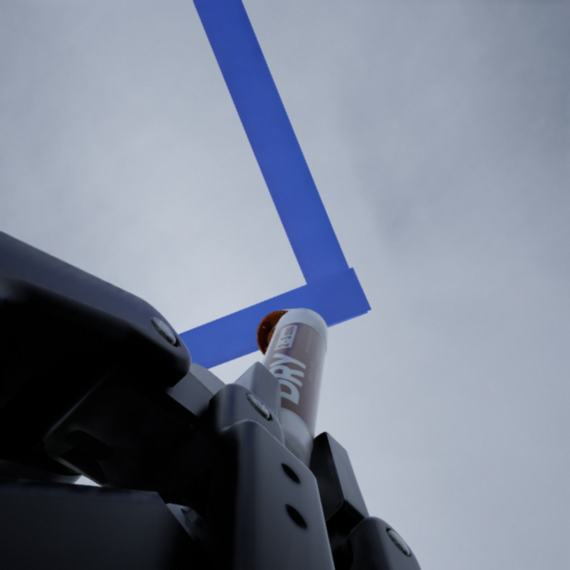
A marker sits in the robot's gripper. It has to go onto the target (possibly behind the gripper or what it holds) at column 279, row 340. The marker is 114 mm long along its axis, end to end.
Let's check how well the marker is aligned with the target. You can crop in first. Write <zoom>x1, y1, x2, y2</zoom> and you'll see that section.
<zoom>240, 270, 370, 400</zoom>
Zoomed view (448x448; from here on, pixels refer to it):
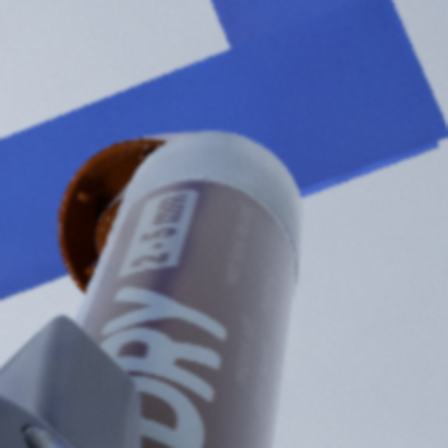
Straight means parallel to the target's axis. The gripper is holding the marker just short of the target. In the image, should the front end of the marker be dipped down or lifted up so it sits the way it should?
down
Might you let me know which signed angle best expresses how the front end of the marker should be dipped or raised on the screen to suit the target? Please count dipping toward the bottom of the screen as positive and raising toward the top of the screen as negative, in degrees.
+7°
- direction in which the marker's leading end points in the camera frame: [0.10, -0.22, 0.97]
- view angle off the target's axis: 16°
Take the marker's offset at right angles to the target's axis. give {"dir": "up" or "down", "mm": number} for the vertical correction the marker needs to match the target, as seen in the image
{"dir": "down", "mm": 3}
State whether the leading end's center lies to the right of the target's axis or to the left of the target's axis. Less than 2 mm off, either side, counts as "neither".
right
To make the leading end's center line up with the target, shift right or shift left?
left
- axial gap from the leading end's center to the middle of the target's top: 3 mm
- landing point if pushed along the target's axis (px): [218, 213]
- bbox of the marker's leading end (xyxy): [123, 129, 304, 304]
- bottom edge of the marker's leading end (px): [214, 304]
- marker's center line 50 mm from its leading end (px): [162, 410]
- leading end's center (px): [213, 218]
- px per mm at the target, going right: 9.8
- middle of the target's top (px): [136, 241]
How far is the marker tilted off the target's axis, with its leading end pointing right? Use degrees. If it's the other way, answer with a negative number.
-6
